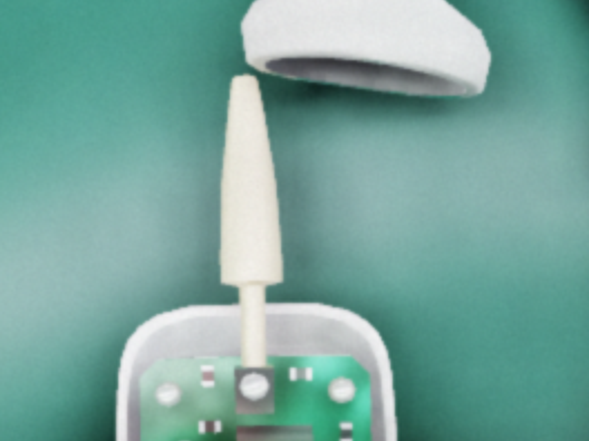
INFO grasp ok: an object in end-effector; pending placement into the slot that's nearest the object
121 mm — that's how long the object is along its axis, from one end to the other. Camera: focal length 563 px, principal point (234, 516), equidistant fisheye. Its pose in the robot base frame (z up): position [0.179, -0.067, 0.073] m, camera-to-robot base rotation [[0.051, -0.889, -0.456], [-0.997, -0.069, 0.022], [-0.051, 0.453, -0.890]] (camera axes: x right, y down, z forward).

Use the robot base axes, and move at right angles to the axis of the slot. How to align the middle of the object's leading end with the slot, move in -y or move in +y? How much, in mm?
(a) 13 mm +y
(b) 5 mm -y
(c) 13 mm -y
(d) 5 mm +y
c
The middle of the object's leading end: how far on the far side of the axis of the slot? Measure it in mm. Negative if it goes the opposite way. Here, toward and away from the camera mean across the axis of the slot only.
2
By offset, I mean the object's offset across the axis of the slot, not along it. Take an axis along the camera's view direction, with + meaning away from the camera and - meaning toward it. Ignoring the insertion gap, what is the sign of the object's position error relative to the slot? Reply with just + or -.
+
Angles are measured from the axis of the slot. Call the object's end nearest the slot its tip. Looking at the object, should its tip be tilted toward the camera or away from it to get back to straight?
toward
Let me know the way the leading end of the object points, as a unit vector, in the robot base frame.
[0.99, 0.09, -0.10]
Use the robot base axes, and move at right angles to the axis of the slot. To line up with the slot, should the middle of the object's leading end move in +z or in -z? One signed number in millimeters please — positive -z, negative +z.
-3
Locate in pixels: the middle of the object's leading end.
(244, 79)
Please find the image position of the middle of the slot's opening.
(367, 75)
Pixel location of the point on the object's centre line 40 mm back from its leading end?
(255, 417)
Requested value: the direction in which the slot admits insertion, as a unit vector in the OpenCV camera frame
[0.05, -0.89, -0.46]
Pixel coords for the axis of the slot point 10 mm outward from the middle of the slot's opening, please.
(362, 158)
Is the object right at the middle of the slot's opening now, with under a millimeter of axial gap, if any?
yes
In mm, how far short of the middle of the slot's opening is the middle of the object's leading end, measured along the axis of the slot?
1 mm
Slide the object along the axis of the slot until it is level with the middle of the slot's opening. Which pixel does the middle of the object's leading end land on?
(245, 72)
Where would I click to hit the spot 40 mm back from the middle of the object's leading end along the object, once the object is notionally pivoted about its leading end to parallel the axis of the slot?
(226, 408)
